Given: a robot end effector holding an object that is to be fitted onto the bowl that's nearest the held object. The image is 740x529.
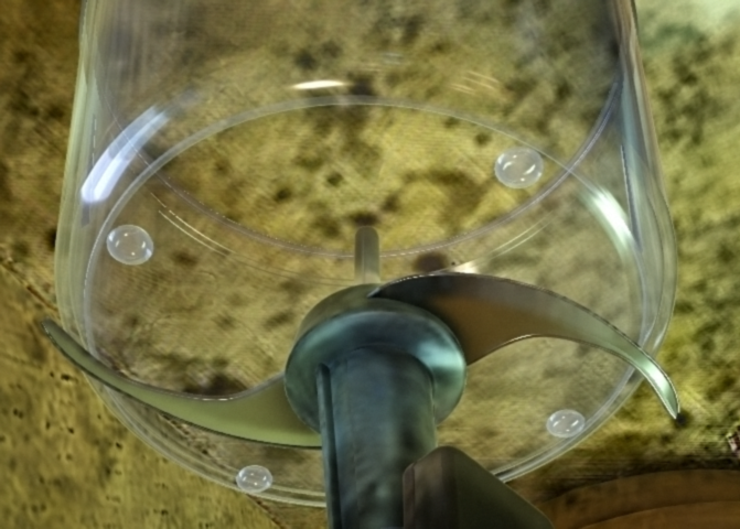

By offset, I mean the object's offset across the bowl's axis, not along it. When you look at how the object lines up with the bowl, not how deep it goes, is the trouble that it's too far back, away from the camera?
No

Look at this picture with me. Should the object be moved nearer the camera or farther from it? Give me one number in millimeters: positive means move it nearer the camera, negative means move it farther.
-6.3 mm

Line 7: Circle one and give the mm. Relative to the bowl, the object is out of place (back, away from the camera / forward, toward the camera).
Forward, toward the camera, 6.3 mm

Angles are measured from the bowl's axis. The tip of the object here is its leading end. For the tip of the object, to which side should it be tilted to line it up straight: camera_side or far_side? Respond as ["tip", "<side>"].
["tip", "camera_side"]

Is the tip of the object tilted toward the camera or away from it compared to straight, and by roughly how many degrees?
Away from the camera, 10°

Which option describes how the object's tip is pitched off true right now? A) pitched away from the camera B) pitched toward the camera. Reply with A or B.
A
